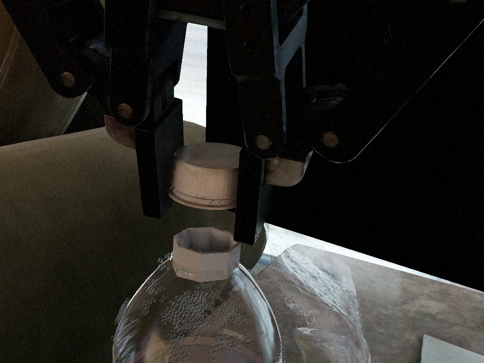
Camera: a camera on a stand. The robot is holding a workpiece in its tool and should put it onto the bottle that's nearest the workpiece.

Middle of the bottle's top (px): [207, 239]
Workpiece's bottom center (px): [211, 192]
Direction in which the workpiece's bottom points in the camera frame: [-0.08, 0.92, 0.38]
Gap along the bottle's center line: 20 mm
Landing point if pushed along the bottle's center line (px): [207, 245]
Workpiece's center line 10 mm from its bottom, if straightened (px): [213, 164]
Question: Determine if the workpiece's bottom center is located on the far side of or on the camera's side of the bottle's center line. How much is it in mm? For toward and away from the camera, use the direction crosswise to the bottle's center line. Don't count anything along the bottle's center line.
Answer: Camera's side, 5 mm
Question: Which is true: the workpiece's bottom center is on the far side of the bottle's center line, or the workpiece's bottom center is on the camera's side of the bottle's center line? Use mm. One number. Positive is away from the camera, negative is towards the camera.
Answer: -5
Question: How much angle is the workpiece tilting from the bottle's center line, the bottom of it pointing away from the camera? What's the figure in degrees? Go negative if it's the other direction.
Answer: 5
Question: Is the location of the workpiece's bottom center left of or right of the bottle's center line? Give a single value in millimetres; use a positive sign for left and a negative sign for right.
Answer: 0
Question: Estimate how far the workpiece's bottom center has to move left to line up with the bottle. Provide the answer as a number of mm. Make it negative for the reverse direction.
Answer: 0
